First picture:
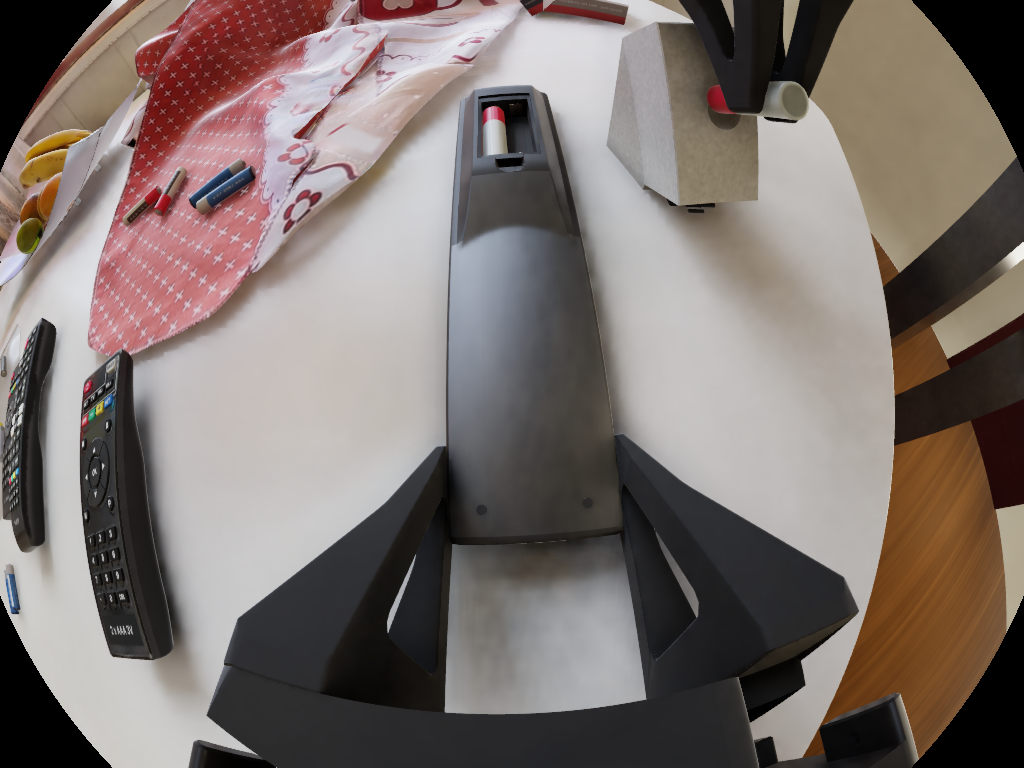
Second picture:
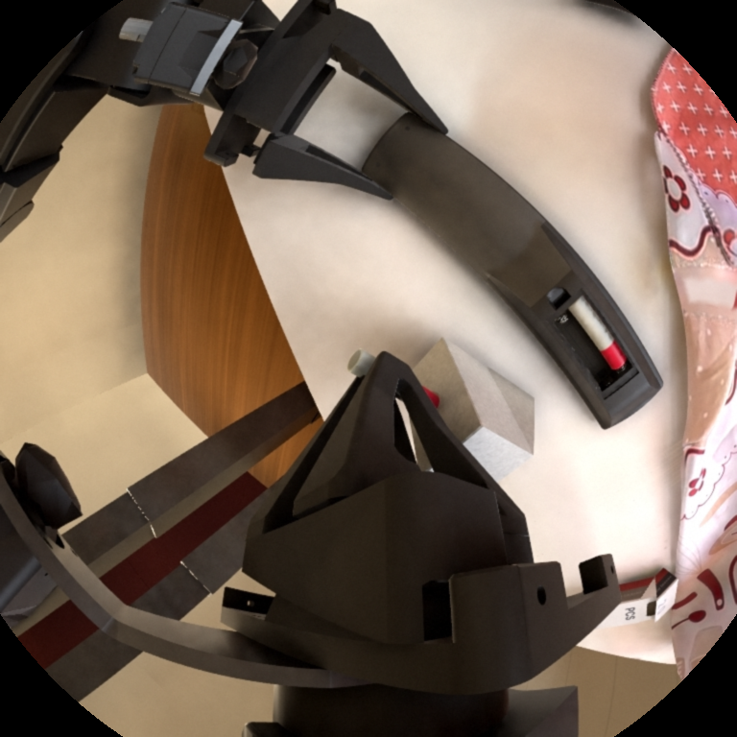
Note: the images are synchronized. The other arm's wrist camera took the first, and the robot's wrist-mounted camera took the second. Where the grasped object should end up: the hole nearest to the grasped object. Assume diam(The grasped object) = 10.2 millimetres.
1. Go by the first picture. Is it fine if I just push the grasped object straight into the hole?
Not yet. Swing the grasped object's back end 2.5° toward the bottom of the picture and 2.9° away from the viewer, pivoting on its leading end. Shift the grasped object 4.3 mm toward the bottom of the picture and 3.2 mm away from the viewer. Then guide it straight in.

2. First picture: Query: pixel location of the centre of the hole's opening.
(724, 111)

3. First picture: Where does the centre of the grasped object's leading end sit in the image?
(718, 99)

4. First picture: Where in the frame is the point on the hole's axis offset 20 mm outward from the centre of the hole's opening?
(756, 116)

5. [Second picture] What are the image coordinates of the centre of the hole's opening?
(429, 404)

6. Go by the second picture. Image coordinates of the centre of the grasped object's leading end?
(433, 405)

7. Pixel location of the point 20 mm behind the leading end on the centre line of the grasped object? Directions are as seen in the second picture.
(400, 386)

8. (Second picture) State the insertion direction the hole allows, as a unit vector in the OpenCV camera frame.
[0.82, 0.46, 0.34]

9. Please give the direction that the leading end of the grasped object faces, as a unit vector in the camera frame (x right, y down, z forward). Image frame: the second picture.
[0.79, 0.46, 0.40]

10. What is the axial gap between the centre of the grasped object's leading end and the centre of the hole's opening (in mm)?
0.9

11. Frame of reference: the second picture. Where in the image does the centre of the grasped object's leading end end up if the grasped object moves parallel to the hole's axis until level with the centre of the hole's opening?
(435, 406)

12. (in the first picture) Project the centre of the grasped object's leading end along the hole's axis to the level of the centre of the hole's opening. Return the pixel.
(716, 99)
